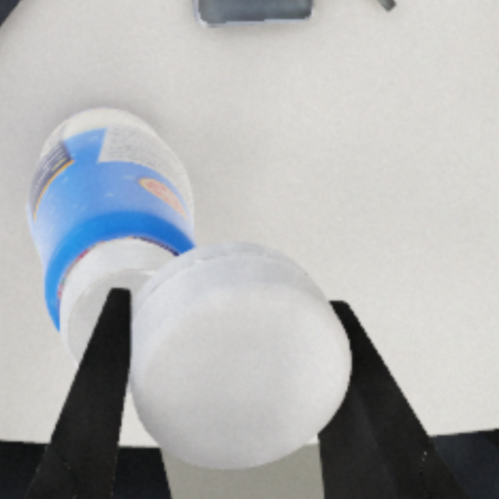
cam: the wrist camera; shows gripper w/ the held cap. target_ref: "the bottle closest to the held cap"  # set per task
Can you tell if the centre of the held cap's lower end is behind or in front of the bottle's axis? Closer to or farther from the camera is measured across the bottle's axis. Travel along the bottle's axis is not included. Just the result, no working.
in front
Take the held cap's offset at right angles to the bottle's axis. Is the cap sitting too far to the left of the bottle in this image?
No
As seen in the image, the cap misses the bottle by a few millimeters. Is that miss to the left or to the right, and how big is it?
To the right, 18 mm
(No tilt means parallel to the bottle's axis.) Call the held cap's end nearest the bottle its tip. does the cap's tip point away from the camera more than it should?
no
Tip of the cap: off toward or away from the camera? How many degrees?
Toward, 4°
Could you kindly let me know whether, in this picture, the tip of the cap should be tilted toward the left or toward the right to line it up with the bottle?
The tip should be tilted toward the left.
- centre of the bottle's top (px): (134, 332)
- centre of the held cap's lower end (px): (225, 333)
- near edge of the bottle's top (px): (111, 269)
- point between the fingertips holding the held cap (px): (217, 305)
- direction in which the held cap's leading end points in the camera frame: [-0.18, -0.30, 0.94]
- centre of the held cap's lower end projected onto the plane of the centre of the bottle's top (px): (206, 297)
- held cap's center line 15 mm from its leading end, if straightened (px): (243, 367)
